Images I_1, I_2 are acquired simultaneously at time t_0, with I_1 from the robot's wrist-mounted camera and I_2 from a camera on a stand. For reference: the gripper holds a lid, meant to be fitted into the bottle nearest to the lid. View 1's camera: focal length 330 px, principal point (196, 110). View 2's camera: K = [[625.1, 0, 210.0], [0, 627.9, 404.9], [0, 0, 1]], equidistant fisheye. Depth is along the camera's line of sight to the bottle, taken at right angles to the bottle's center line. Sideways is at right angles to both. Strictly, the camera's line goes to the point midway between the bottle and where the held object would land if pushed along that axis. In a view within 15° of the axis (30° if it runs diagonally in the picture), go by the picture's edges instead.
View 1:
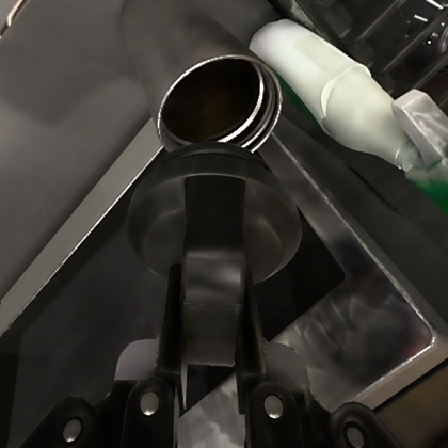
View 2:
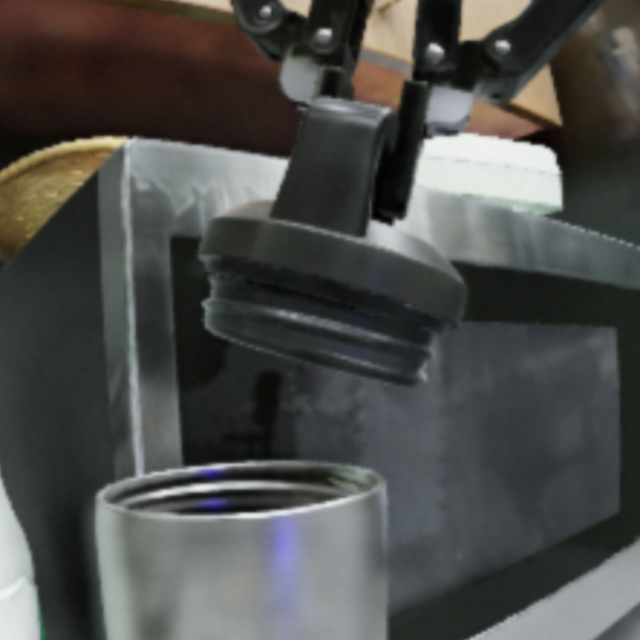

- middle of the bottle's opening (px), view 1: (222, 117)
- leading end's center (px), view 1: (212, 188)
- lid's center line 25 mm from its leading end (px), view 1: (211, 230)
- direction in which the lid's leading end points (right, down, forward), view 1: [0.05, -0.52, 0.85]
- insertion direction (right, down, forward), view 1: [-0.28, -0.50, 0.82]
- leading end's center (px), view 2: (310, 359)
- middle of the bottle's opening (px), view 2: (240, 484)
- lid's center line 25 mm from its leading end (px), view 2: (334, 272)
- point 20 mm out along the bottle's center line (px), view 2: (235, 406)
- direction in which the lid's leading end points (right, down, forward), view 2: [-0.25, 0.96, 0.15]
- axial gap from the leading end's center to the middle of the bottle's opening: 31.0 mm
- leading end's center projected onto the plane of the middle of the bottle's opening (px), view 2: (316, 470)
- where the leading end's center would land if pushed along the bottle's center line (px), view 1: (195, 151)
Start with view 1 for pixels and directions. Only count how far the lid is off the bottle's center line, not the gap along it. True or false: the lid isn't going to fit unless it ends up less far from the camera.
True
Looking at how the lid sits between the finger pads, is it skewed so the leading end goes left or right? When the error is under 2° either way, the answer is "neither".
neither
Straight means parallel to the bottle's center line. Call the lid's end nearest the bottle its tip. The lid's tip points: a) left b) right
b
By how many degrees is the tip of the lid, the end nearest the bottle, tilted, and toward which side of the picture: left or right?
18° to the right
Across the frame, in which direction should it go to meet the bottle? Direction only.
right
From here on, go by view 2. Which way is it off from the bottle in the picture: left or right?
Right
